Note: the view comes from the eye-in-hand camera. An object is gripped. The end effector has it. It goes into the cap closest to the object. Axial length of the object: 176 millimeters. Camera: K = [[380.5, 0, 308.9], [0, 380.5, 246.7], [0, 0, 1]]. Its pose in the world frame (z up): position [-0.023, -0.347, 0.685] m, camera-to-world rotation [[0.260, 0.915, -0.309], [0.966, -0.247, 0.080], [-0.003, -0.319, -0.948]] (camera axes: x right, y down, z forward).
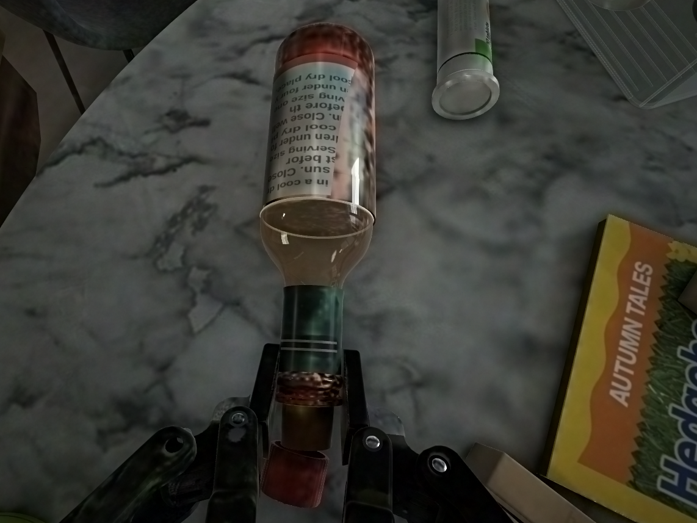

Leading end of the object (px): (305, 445)
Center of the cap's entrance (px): (299, 449)
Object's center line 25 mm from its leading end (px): (309, 375)
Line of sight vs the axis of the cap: 81°
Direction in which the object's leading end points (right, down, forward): [-0.05, 0.96, -0.28]
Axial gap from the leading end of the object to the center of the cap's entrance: 2.7 mm
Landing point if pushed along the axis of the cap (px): (304, 453)
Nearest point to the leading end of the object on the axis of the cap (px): (301, 442)
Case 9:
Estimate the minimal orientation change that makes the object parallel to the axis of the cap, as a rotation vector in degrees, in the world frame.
[-1, -2, -12]
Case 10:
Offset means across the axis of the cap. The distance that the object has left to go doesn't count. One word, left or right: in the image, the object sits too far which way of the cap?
right
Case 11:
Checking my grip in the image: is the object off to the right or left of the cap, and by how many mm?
Right, 1.9 mm
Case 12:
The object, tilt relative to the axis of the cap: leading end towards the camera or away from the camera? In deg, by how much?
3° away
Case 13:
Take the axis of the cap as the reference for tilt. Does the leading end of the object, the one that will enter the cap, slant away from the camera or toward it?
away
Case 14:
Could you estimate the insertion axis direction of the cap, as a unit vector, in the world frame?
[0.87, -0.50, 0.00]
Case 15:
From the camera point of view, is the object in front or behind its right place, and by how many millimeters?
In front, 4.7 mm
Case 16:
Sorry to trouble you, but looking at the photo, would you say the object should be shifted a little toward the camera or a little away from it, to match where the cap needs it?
away
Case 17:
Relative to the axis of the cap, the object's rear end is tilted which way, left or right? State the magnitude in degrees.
12° left
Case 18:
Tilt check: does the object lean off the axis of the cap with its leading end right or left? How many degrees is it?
12° right
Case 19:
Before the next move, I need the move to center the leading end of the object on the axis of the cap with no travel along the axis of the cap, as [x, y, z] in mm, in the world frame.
[-0.9, -1.5, -4.7]
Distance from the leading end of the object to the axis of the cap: 5.1 mm
